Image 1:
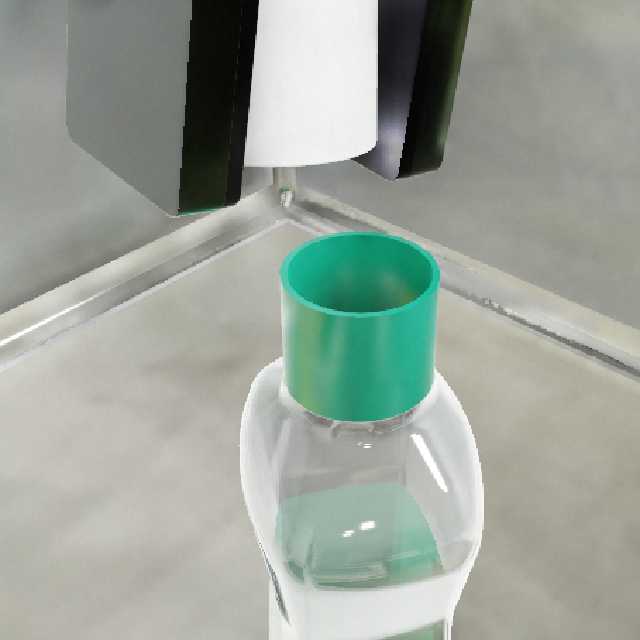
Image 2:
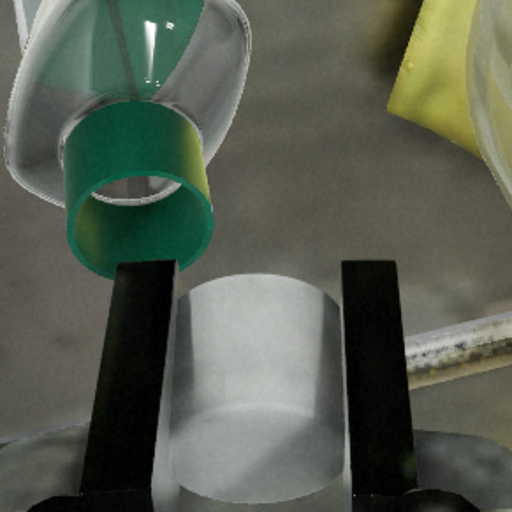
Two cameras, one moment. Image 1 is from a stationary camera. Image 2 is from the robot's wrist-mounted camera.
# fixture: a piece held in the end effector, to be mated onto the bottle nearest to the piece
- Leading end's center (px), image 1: [269, 140]
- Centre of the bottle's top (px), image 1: [360, 271]
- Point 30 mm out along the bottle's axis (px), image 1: [362, 42]
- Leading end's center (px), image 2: [254, 328]
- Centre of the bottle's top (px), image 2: [141, 228]
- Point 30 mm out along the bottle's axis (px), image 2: [159, 389]
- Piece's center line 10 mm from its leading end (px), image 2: [255, 395]
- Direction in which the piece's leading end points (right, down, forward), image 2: [-0.03, -0.75, 0.66]
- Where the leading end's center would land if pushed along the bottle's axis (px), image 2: [233, 218]
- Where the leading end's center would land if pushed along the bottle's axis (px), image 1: [276, 307]
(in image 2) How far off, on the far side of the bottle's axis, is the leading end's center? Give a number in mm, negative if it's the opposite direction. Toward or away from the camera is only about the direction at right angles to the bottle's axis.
+1
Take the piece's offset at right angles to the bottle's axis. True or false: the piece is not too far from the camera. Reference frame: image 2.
False
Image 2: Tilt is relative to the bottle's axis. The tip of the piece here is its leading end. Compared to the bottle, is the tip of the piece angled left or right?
Right.
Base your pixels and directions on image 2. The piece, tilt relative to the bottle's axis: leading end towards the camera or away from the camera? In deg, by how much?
8.9° towards
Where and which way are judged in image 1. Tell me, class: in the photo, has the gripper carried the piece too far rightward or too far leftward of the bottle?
It has carried it too far leftward.
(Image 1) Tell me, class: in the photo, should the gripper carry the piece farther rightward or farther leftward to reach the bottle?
It should carry it farther rightward.
